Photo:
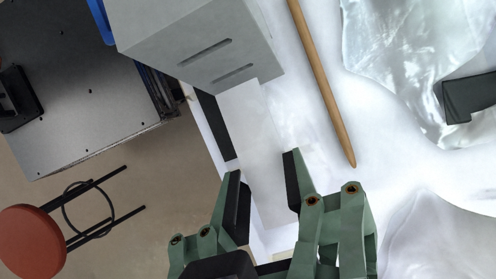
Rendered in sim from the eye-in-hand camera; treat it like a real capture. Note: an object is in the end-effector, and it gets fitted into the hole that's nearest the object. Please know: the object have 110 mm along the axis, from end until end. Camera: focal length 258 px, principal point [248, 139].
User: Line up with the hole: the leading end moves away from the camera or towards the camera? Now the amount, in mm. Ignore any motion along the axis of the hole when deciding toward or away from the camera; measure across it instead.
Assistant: Away, 0.8 mm

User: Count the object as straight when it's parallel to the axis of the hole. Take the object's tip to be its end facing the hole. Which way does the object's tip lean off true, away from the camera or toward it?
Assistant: Toward

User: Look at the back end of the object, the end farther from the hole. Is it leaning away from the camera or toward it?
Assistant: Away

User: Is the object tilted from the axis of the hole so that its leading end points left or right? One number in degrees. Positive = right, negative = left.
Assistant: -1
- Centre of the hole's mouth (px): [230, 74]
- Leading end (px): [235, 86]
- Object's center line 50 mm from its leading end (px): [258, 148]
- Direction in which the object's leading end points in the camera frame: [-0.35, -0.94, 0.04]
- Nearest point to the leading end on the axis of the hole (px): [235, 87]
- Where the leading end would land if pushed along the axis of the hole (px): [230, 73]
